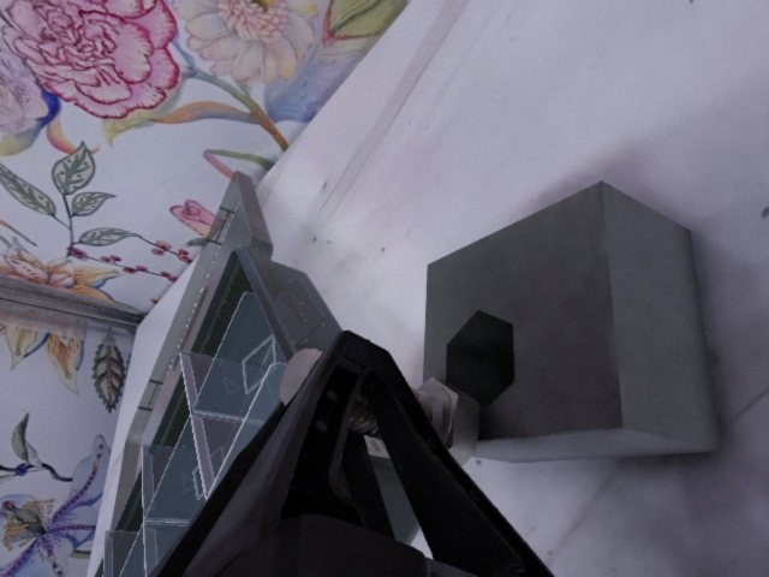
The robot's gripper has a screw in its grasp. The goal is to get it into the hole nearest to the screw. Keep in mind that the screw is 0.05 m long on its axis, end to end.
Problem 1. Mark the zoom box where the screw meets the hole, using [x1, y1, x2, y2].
[160, 147, 590, 577]
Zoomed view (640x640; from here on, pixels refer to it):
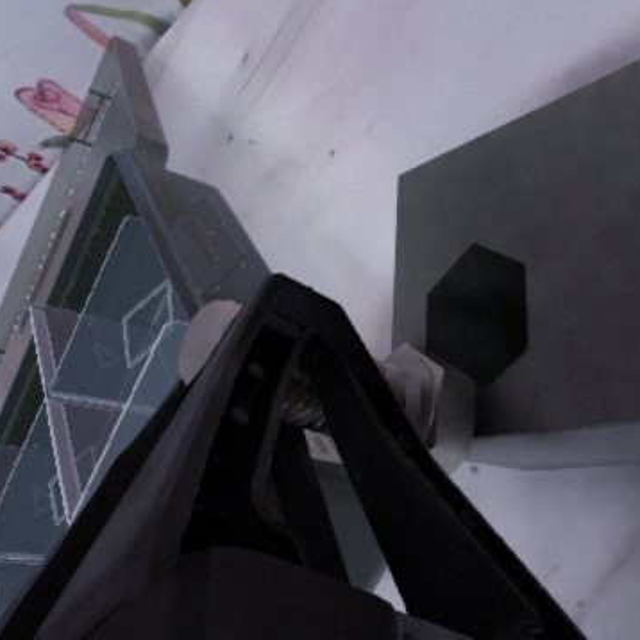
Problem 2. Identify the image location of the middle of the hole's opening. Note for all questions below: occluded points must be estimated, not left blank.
(473, 319)
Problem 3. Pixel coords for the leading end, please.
(431, 425)
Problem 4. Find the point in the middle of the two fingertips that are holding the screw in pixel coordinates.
(271, 336)
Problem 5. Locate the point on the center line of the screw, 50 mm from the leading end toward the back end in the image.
(200, 341)
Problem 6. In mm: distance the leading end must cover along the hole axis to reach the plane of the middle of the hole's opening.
2.6 mm
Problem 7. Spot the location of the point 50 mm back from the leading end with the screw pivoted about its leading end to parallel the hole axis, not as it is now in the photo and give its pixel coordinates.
(188, 382)
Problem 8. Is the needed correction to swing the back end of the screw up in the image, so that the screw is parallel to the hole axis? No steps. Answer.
No
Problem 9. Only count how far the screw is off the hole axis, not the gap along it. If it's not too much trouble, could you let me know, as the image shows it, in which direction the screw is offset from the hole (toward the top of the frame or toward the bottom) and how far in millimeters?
Toward the bottom of the frame, 20.7 mm
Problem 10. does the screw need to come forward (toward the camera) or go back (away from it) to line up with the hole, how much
forward, 2.7 mm
